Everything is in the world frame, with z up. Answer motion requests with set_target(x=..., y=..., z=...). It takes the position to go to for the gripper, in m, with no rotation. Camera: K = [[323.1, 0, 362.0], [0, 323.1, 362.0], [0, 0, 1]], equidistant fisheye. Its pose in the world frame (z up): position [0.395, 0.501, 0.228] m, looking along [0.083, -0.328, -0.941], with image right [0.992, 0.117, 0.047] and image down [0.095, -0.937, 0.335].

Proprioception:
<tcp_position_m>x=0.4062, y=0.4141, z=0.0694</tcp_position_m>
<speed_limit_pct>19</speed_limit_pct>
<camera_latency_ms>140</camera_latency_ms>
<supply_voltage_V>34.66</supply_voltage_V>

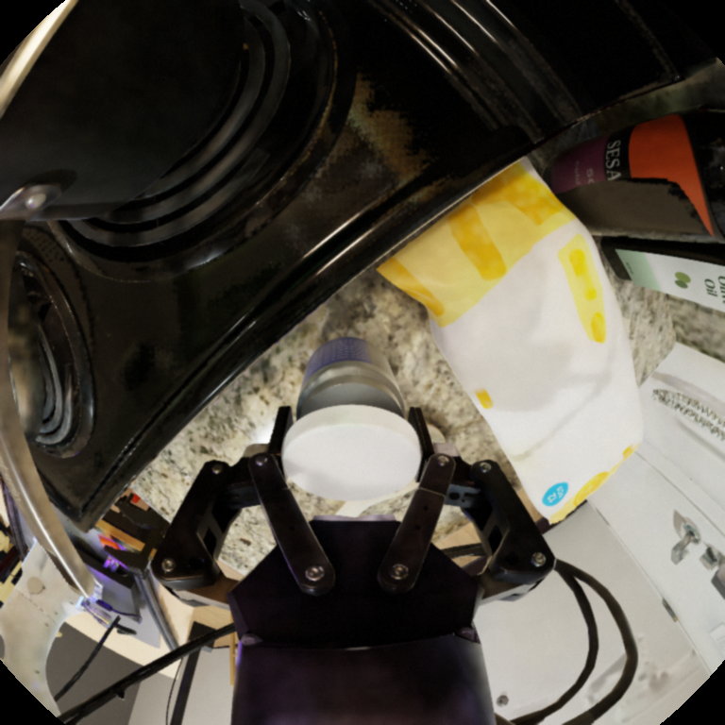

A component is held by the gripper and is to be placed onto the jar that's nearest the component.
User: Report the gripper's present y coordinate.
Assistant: 0.4141 m

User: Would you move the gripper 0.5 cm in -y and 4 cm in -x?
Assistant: set_target(x=0.3662, y=0.4091, z=0.0694)

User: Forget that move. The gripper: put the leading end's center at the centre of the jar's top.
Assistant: set_target(x=0.4069, y=0.4138, z=0.0522)
